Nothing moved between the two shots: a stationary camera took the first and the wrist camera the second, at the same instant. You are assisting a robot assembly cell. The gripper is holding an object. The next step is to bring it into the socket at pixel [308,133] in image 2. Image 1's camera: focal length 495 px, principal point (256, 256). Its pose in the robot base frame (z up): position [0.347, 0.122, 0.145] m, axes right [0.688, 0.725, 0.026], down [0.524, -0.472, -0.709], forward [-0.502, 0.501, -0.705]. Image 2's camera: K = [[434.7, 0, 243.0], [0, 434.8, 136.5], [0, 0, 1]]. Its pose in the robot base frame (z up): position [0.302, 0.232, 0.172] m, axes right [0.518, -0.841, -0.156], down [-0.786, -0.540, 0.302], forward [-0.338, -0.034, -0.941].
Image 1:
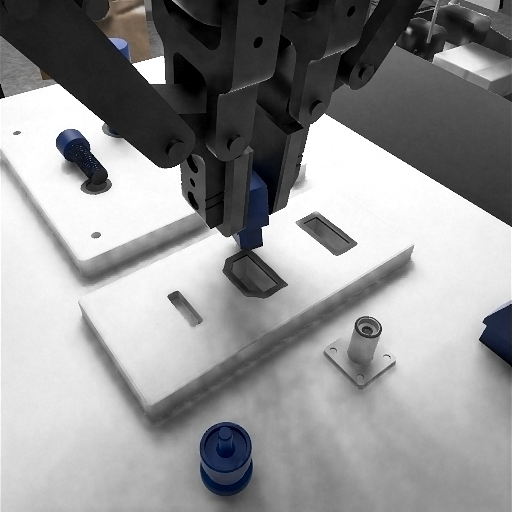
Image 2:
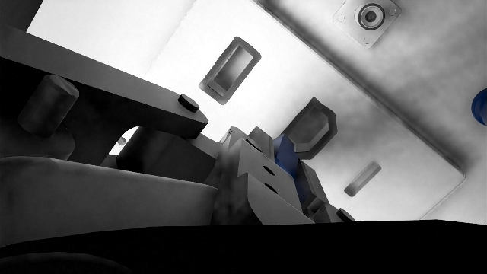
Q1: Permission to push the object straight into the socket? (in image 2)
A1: Not yet. Tilt the object's tail end 6.5 degrees towards the camera, pivoting on its leading end. Move the object 11.5 mm right and 7.5 mm towards the camera. Then push it straight in.
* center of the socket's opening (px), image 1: (251, 274)
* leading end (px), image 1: (244, 236)
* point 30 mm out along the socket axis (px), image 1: (252, 209)
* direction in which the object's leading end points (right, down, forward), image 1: [0.07, 0.76, 0.65]
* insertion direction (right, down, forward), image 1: [-0.03, 0.71, 0.70]
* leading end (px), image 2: (273, 151)
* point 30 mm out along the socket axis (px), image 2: (306, 162)
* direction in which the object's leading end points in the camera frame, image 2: [0.20, -0.40, 0.89]
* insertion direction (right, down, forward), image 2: [0.16, -0.30, 0.94]
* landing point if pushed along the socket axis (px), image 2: (274, 146)
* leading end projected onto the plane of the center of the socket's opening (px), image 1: (244, 247)
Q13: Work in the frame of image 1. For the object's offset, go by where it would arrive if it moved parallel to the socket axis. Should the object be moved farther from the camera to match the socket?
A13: No
